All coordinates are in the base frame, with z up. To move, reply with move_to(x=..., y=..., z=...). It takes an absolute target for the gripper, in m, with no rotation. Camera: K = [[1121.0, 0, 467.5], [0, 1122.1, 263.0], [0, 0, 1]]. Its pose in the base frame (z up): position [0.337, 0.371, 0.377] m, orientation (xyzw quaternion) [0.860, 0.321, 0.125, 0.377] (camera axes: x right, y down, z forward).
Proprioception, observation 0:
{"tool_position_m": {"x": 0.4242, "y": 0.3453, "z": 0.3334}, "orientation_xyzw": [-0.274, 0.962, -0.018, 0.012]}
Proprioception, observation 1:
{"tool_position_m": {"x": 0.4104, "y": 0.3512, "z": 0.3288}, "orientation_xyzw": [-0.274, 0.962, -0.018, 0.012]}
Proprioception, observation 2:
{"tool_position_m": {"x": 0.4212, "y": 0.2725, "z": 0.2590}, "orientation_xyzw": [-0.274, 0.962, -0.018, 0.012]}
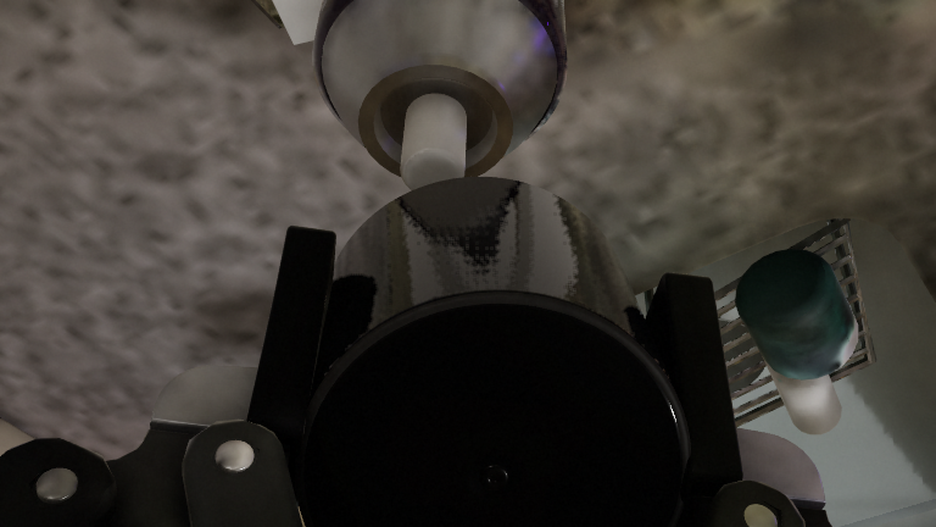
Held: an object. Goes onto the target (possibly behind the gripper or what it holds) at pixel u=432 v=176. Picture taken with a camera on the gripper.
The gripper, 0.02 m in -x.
move_to(x=0.4012, y=0.2725, z=0.2590)

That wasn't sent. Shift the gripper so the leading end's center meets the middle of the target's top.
move_to(x=0.4118, y=0.2696, z=0.2266)
